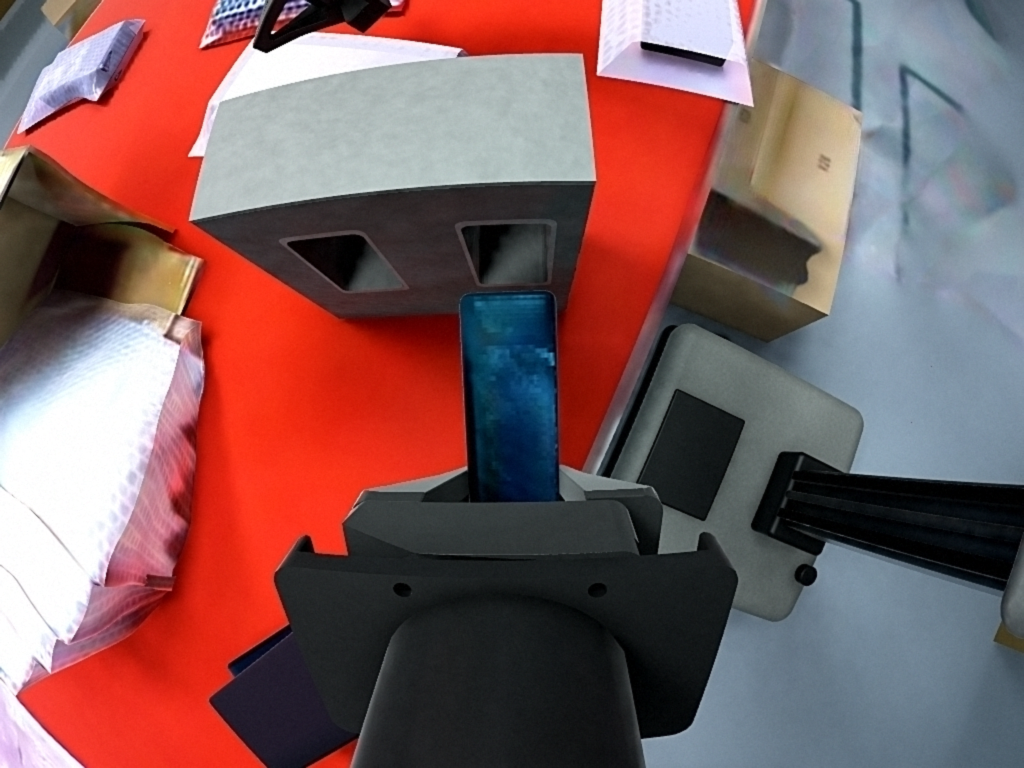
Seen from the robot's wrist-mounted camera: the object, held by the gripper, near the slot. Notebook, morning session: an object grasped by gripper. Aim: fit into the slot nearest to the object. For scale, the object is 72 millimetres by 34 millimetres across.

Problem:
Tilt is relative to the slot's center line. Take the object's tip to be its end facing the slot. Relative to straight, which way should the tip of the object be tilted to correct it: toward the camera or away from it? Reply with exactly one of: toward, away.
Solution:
away
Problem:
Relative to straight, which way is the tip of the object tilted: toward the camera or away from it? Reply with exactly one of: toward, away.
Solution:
toward
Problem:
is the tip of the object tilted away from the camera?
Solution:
no
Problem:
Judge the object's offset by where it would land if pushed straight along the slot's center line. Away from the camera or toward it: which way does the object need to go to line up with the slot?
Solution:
away
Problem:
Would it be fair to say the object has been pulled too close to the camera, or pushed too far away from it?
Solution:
pulled
